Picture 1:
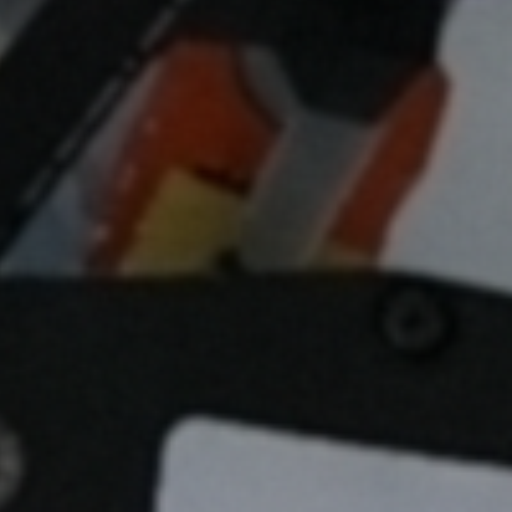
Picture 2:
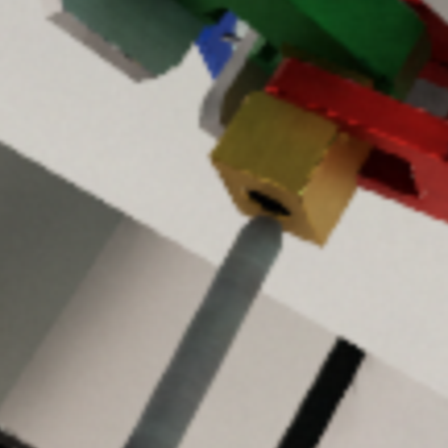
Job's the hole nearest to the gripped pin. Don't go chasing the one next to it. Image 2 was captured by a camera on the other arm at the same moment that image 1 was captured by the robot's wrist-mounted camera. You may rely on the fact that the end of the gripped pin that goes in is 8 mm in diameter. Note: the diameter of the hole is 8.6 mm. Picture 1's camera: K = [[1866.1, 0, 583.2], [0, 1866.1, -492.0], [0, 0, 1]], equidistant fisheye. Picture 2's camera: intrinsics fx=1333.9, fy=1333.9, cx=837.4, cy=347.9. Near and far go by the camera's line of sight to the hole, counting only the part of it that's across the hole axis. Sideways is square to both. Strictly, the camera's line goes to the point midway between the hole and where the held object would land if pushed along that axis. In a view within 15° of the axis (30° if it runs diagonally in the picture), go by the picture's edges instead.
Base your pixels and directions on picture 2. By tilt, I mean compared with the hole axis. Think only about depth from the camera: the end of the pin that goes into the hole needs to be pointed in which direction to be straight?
Toward the camera

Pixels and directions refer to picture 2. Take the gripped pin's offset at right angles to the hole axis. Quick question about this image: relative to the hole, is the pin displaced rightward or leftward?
It's displaced rightward.

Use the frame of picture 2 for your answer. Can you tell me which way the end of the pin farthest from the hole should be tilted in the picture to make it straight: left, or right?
Left

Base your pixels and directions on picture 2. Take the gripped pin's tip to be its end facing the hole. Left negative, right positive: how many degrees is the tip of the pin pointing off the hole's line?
-2.8°

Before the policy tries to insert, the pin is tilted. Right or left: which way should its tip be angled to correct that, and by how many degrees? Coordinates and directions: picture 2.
Right, 2.8 degrees
